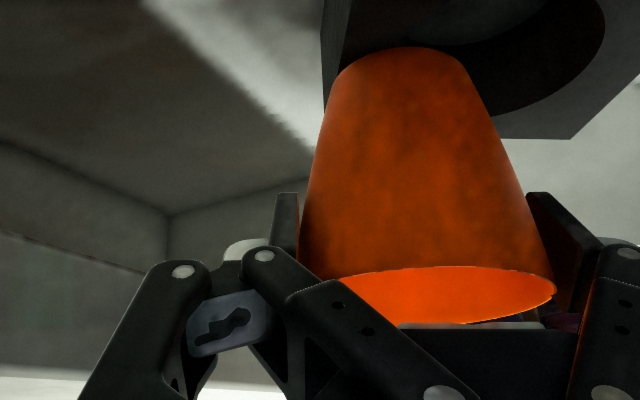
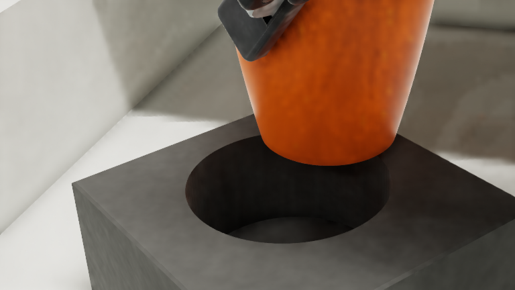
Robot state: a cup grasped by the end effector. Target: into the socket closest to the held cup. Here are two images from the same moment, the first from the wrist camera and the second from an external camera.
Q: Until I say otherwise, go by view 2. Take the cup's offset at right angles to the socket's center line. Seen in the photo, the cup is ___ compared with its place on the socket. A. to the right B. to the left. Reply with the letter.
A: A
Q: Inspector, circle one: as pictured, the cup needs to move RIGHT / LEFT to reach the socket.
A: Left
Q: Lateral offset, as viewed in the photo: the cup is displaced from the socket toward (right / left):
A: Right
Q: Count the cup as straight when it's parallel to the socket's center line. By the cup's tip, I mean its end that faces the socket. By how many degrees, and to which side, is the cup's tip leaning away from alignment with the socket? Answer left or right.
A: 2 degrees, left
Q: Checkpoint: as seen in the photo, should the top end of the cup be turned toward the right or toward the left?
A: left
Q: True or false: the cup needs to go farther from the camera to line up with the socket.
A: False
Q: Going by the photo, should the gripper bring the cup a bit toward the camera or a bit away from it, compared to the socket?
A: A bit toward the camera, 30 mm.
